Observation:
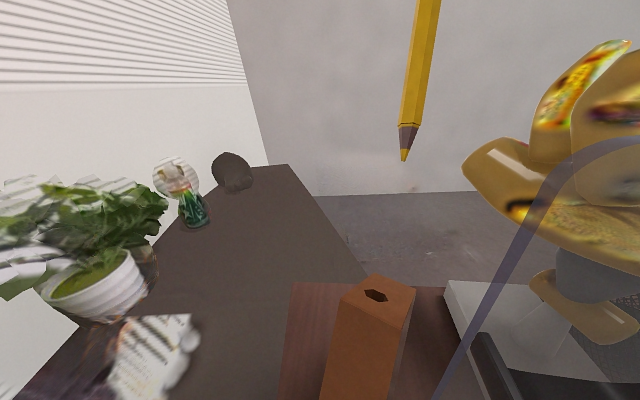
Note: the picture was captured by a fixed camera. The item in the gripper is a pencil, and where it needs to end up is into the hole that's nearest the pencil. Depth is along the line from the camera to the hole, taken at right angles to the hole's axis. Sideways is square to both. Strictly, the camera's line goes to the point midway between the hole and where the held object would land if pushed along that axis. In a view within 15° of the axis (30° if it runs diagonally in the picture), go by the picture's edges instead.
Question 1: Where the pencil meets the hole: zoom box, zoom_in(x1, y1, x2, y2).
zoom_in(260, 40, 580, 360)
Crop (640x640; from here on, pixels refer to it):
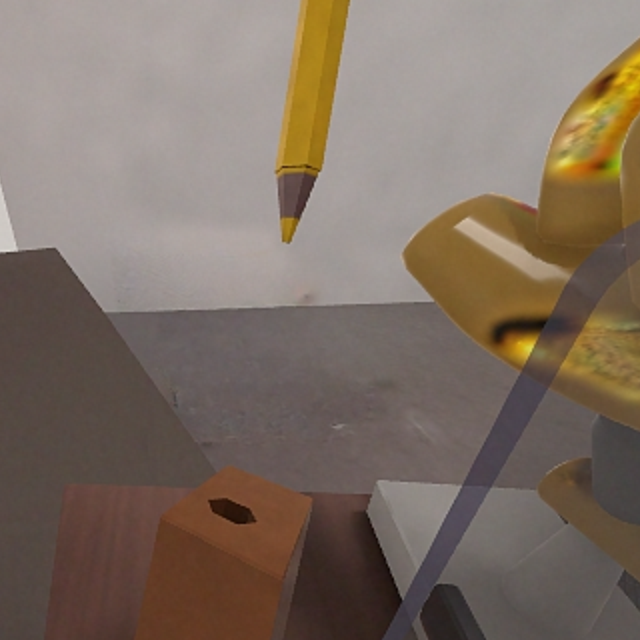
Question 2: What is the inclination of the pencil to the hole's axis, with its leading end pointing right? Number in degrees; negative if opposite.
3
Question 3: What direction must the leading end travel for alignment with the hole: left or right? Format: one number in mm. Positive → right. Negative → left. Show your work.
Leading end at (286, 242), hole at (231, 510)
Gap along the axis ≈ 49.4 mm
Pushed straight in, it lands at (227, 517)
Its miss has a component of 3.3 px left
Scale that way ≈ 6.0 px/mm
Offset = 3.3 / 6.0 = 0.5 mm
Answer: 0.5
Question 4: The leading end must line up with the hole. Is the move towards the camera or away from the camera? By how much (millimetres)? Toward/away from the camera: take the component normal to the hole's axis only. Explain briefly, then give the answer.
Leading end at (286, 242), hole at (231, 510)
Gap along the axis ≈ 49.4 mm
Pushed straight in, it lands at (227, 517)
Its miss has a component of 7.9 px towards the camera
Scale that way ≈ 2.37 px/mm
Offset = 7.9 / 2.37 = 3.3 mm
Answer: away, 3.3 mm
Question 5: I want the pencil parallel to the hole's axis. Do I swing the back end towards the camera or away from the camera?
away
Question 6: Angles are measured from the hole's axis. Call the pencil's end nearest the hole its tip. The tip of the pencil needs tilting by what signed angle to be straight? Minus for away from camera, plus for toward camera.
+6°
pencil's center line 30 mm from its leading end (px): (315, 60)
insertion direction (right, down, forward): [-0.20, 0.98, 0.02]
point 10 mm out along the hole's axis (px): (243, 457)
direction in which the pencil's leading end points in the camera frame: [-0.12, 0.99, 0.10]
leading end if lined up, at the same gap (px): (288, 247)
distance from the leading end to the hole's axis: 3.4 mm
